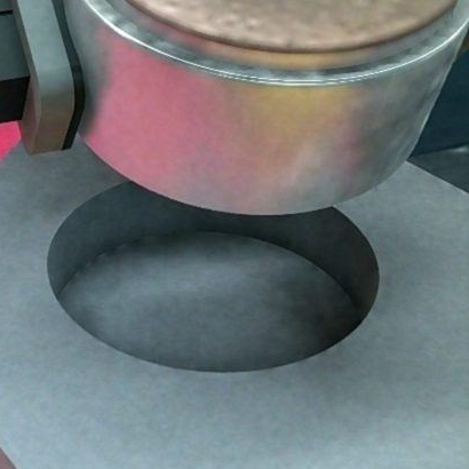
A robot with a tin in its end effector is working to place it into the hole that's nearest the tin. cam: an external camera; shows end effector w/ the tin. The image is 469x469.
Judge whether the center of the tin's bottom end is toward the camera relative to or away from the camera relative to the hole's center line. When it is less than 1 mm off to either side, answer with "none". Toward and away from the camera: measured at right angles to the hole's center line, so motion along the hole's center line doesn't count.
Toward
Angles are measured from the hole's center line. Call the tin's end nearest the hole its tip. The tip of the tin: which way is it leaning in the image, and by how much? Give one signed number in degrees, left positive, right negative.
6.2°
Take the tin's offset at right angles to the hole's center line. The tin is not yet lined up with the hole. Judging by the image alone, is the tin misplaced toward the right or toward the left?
Toward the right
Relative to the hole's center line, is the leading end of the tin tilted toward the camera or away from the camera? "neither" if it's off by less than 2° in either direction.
Away
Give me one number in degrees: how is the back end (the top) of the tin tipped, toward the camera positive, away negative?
+12.0°
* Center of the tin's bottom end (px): [237, 85]
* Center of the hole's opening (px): [208, 257]
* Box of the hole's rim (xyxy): [47, 170, 378, 371]
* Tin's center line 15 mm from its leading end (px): [254, 7]
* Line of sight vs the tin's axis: 51.2°
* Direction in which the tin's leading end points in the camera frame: [0.00, 0.62, 0.78]
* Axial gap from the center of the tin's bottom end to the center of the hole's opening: 39 mm
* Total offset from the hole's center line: 5 mm
